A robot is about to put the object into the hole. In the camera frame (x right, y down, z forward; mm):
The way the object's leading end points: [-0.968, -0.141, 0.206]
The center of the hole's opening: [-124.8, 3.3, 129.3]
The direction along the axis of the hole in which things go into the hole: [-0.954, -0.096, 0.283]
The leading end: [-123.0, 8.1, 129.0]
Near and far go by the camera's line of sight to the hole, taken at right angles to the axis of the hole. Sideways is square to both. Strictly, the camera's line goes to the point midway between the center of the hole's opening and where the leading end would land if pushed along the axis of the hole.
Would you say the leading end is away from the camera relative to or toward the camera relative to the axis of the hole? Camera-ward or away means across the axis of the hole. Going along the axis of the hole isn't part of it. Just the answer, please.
Away
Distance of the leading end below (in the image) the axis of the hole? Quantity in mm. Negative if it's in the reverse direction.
4
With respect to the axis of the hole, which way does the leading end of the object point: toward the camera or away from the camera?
Toward
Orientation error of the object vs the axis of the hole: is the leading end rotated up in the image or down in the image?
Up
